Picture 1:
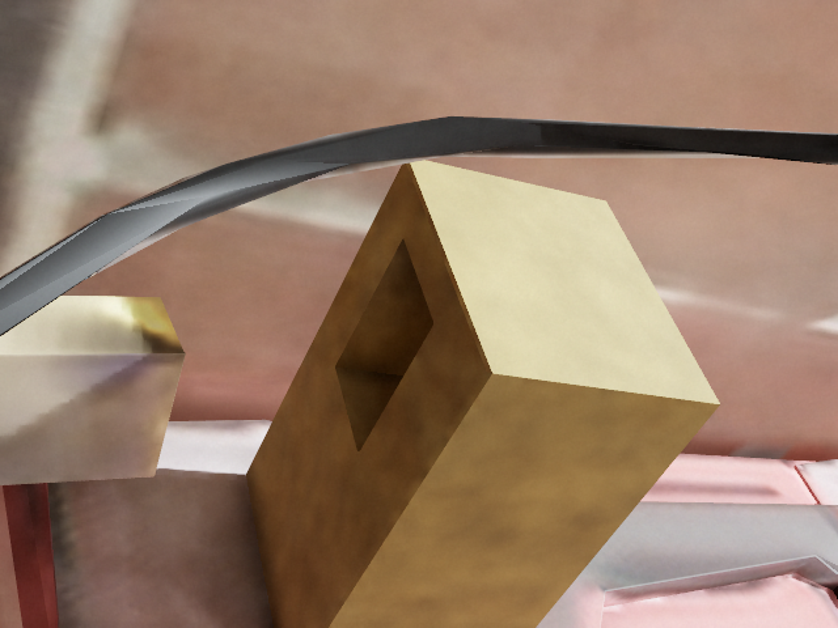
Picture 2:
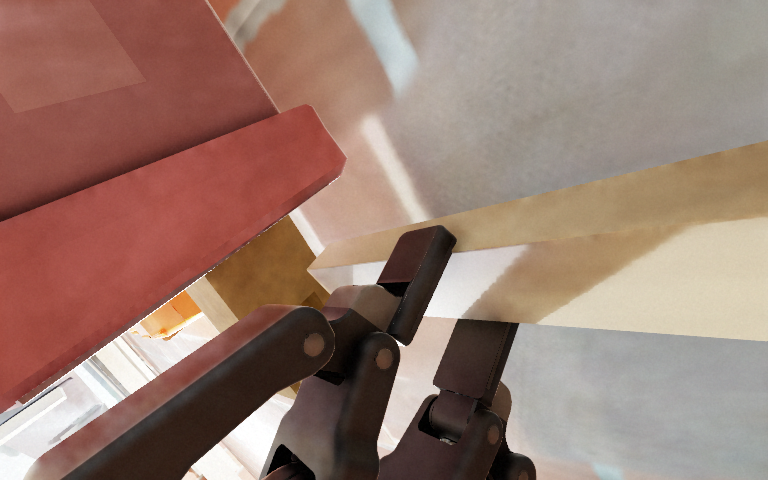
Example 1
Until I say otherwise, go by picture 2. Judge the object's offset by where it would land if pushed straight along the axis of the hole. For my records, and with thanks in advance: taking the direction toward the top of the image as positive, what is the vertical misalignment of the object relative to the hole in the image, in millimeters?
+29.4 mm
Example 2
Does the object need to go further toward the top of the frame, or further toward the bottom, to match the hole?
Further toward the bottom
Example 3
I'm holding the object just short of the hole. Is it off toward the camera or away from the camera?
It's off toward the camera.
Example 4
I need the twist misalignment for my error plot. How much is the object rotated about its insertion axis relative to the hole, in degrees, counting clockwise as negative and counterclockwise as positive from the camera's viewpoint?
9°
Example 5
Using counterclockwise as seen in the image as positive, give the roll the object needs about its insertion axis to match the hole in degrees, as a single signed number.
-9
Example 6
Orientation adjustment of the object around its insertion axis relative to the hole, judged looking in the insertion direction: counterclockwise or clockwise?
clockwise
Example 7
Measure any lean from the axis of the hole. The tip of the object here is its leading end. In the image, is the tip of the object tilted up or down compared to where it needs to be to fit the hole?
up
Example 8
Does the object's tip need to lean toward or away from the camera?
It needs to lean toward the camera.
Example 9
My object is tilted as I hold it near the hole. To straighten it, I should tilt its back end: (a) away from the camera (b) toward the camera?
a
